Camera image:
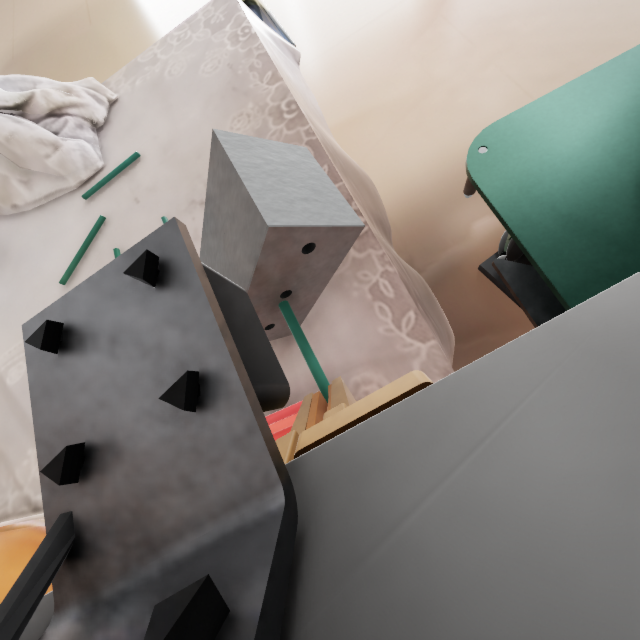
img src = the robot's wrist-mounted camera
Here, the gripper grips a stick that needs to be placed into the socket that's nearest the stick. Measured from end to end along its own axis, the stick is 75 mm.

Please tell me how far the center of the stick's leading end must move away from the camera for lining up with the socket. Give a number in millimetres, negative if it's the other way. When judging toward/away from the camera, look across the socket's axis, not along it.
-2

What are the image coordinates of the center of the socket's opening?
[286, 294]

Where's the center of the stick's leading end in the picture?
[282, 303]

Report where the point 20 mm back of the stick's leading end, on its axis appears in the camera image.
[300, 338]

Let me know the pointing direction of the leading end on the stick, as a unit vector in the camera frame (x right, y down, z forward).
[-0.45, -0.83, 0.33]

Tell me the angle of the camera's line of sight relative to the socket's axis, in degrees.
61°

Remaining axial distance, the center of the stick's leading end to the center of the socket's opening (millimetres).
2 mm

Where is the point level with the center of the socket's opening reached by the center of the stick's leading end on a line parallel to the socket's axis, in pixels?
[280, 299]

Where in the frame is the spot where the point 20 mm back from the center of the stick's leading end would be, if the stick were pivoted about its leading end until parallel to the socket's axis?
[301, 338]
